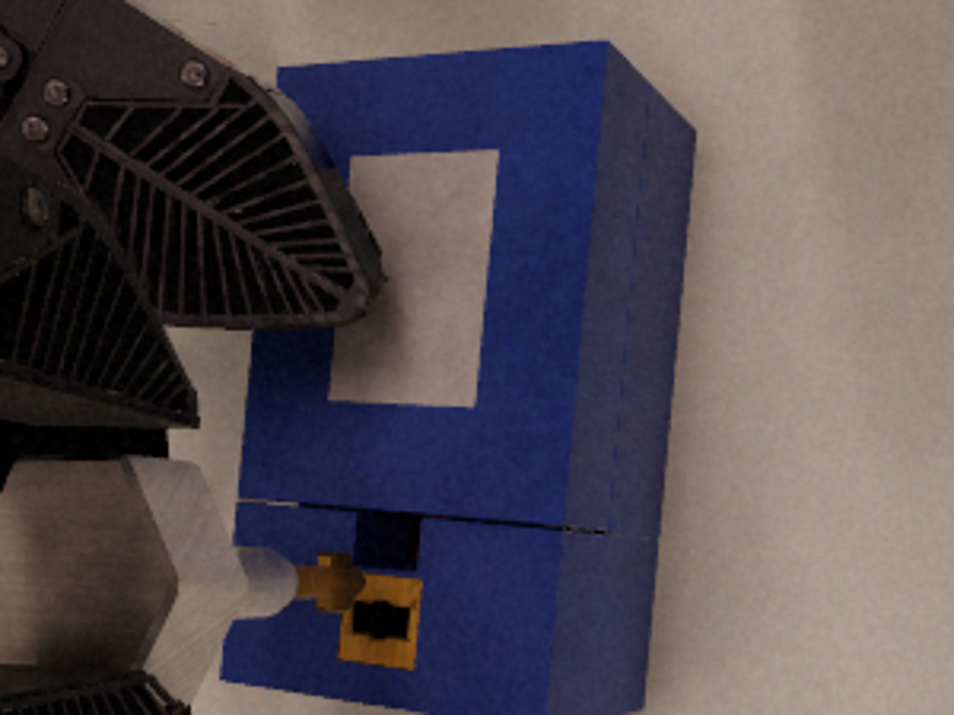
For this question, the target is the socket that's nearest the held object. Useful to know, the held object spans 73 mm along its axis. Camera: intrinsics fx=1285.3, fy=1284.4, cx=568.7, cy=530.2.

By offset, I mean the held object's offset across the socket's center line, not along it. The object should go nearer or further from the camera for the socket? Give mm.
Further, 1.6 mm.
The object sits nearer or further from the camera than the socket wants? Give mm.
Nearer, 1.6 mm.
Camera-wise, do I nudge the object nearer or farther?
farther
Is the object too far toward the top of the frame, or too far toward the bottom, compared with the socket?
Too far toward the top
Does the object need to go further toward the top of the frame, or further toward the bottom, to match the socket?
Further toward the bottom
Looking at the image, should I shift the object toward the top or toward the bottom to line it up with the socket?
Shift it toward the bottom of the image.
